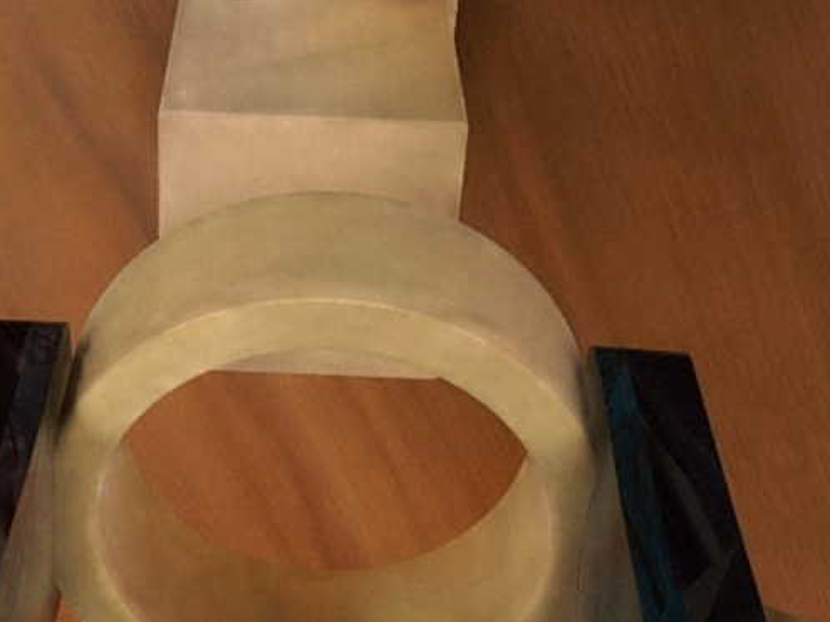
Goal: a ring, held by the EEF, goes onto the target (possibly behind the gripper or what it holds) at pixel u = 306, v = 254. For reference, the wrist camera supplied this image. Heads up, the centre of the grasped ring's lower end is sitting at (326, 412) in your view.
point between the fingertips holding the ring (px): (323, 427)
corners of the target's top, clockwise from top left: (155, 112), (471, 124), (443, 382), (159, 371)
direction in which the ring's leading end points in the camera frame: [0.06, -0.56, 0.83]
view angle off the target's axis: 31°
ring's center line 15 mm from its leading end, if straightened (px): (326, 538)
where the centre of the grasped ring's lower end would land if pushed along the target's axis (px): (325, 227)
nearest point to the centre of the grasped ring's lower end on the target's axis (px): (302, 442)

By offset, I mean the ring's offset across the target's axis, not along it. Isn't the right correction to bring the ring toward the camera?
No

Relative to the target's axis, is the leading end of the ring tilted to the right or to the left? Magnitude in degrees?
right, 1°

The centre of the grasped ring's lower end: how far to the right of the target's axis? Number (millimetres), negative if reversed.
+1.8

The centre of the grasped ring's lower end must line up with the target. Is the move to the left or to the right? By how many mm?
left, 1.8 mm
